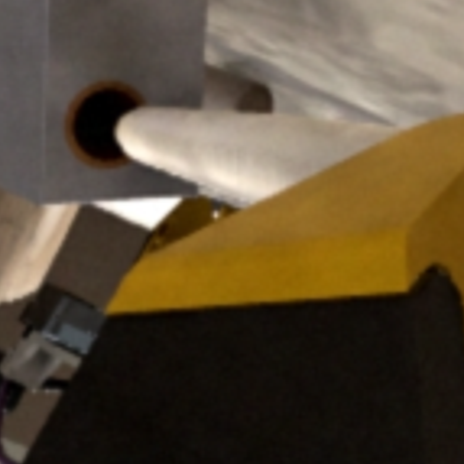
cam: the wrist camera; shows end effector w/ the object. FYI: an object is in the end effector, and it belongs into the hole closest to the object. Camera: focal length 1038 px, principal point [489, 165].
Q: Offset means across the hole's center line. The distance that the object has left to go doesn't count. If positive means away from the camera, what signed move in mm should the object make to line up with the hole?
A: -4 mm
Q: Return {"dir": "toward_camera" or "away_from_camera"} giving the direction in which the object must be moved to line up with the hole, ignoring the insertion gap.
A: {"dir": "toward_camera"}
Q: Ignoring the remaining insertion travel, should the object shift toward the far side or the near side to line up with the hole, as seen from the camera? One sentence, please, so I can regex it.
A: It should shift toward the near side.
